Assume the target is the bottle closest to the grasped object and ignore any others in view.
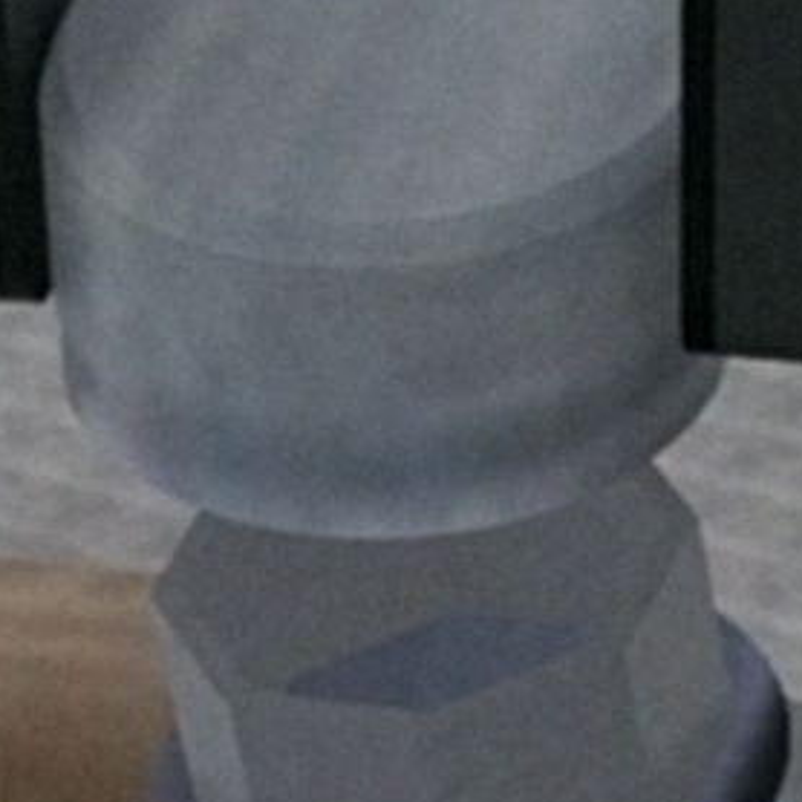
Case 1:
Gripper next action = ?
Swing the grasped object's rear end 7 deg to the left, pivoting on its bottom. Shift the grasped object 2.5 mm nearer to the camera. Then push it straight on.
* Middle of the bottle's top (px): (422, 555)
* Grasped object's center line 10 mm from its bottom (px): (386, 158)
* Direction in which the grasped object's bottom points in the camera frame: [0.10, 0.77, 0.63]
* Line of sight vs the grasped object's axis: 54 deg
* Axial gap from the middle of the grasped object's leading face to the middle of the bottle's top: 11.2 mm
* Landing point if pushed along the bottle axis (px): (431, 520)
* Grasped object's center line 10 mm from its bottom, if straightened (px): (360, 165)
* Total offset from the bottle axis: 2.6 mm
